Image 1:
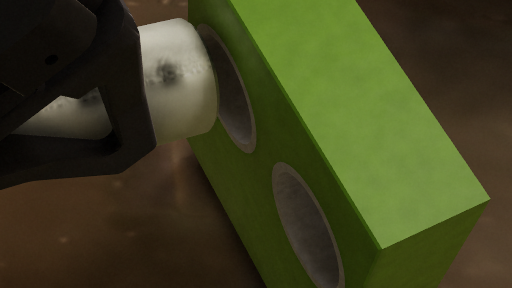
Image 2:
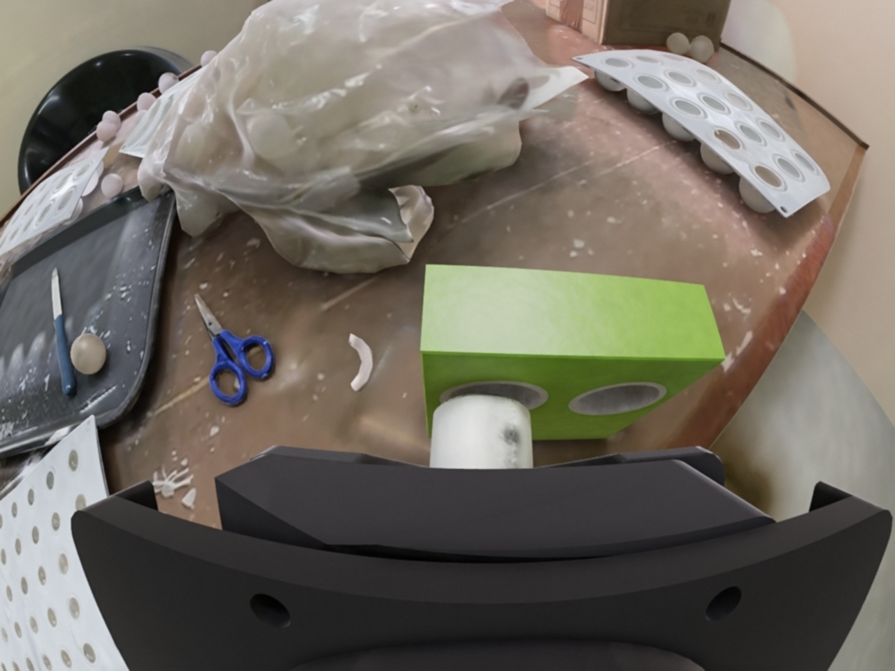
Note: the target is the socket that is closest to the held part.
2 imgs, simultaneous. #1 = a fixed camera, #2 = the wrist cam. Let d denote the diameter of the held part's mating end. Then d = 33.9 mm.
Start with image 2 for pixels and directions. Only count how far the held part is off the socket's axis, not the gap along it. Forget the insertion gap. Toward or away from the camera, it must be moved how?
Away from the camera

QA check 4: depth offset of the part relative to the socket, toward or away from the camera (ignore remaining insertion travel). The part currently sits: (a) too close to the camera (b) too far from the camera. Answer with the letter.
a

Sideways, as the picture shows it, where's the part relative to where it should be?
Too far left

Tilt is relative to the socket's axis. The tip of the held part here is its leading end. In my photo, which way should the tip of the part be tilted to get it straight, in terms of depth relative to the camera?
Toward the camera

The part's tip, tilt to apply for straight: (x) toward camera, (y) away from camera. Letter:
x
